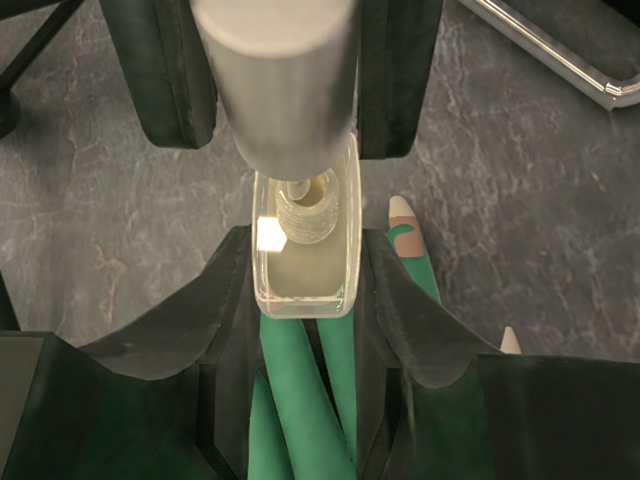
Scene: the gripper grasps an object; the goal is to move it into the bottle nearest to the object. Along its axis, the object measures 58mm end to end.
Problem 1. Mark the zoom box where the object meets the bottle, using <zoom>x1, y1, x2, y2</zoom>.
<zoom>220, 130, 370, 280</zoom>
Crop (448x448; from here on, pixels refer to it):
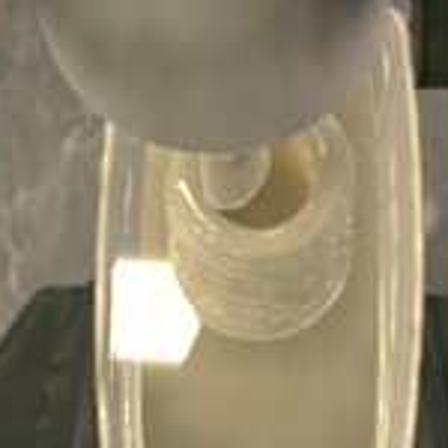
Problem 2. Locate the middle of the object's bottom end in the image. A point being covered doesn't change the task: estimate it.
(237, 189)
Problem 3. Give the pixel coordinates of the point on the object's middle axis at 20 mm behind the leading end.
(222, 52)
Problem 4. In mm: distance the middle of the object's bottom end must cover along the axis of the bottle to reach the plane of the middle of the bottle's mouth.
1.4 mm
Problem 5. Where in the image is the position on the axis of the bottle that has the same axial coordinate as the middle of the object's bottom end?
(258, 163)
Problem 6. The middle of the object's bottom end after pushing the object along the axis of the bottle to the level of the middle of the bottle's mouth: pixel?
(238, 197)
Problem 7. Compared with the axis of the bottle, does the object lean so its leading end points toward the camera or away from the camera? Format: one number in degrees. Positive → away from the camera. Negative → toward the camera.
-1
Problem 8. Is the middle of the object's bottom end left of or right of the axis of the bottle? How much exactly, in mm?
left, 1.3 mm
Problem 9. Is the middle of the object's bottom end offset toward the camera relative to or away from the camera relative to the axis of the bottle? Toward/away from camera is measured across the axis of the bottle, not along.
toward
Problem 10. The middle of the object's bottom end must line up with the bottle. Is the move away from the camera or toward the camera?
away
